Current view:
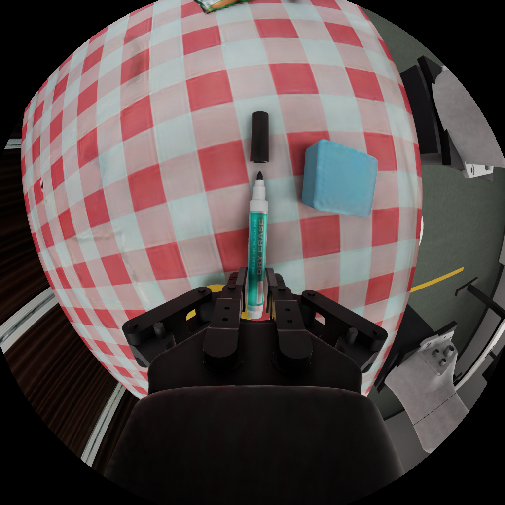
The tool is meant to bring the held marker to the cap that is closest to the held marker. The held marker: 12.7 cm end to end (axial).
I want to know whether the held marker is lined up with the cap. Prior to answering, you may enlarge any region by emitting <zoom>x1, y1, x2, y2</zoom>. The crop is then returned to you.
<zoom>210, 130, 310, 230</zoom>
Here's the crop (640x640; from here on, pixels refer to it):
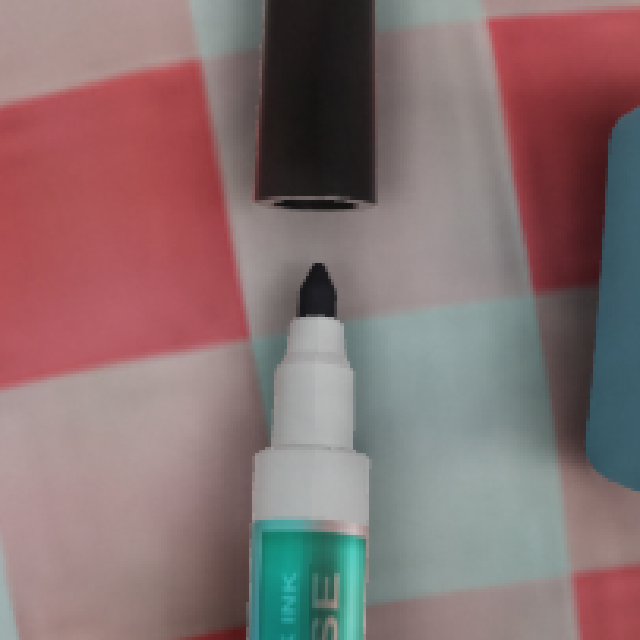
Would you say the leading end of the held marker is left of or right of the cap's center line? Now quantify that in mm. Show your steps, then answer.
Leading end at [318, 264], cap at [315, 204]
Gap along the axis ≈ 7.8 mm
Pushed straight in, it lands at [320, 206]
Its miss has a component of 4.3 px right
Scale that way ≈ 7.63 px/mm
Offset = 4.3 / 7.63 = 0.6 mm
Answer: right, 0.6 mm
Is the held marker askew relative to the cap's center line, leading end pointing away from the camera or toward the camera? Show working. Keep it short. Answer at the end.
If it were straight, the held marker would be seen about 85° from end-on
It's seen about 71° from end-on
Its tail end leans 85 - 71 = 14° toward the camera, so its leading end points away from the camera
Answer: away
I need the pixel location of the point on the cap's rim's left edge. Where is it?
[273, 203]
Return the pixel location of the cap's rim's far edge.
[315, 209]
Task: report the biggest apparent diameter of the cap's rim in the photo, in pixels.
83 px
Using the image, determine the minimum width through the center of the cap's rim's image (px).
11 px
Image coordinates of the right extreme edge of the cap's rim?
[358, 205]
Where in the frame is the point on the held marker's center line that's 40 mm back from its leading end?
[308, 559]
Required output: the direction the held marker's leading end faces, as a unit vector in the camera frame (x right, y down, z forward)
[0.04, -0.99, -0.11]
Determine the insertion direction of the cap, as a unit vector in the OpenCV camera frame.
[0.02, -0.94, -0.35]
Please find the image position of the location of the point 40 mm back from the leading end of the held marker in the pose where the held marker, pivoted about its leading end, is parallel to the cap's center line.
[310, 556]
